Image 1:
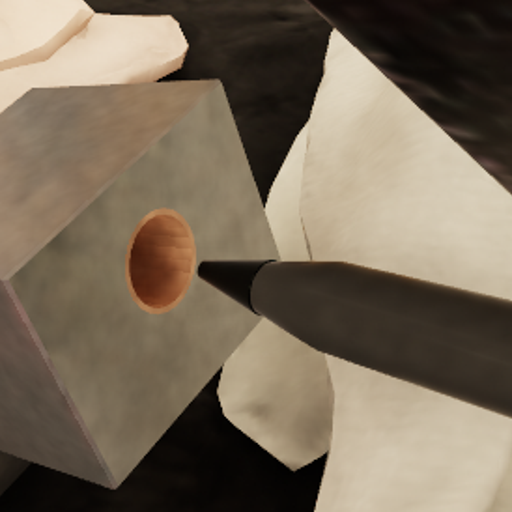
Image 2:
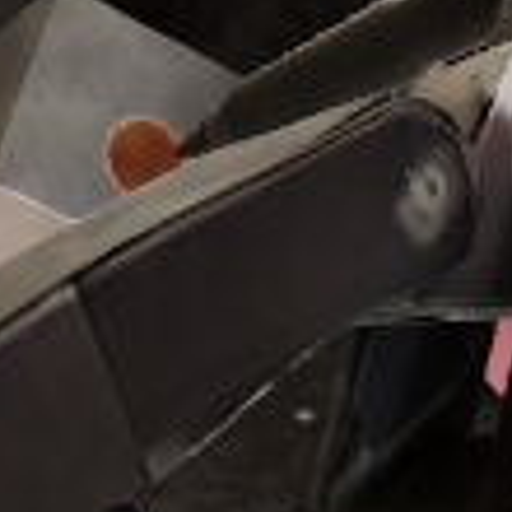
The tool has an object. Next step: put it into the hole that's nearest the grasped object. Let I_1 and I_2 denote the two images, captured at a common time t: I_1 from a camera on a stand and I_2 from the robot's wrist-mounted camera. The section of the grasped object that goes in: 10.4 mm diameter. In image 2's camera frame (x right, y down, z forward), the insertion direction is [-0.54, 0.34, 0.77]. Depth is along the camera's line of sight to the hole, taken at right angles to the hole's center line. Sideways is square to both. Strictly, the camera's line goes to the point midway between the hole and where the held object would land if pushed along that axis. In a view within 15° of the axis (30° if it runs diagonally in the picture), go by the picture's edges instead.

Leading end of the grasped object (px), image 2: (179, 154)
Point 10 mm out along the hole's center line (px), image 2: (177, 140)
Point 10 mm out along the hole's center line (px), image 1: (223, 268)
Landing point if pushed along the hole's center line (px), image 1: (151, 263)
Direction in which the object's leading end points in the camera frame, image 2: [-0.63, 0.36, 0.68]
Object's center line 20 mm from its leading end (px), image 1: (340, 309)
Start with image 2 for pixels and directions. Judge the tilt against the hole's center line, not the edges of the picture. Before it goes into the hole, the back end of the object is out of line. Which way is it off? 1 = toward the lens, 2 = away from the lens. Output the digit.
2
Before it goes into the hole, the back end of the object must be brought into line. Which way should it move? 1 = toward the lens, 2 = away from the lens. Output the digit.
1
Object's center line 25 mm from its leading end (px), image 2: (287, 98)
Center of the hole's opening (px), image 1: (161, 261)
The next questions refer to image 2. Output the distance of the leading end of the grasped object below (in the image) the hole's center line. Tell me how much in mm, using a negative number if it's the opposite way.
2
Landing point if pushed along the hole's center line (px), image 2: (152, 169)
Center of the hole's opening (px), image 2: (145, 159)
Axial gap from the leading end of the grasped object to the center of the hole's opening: 8 mm
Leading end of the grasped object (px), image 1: (202, 269)
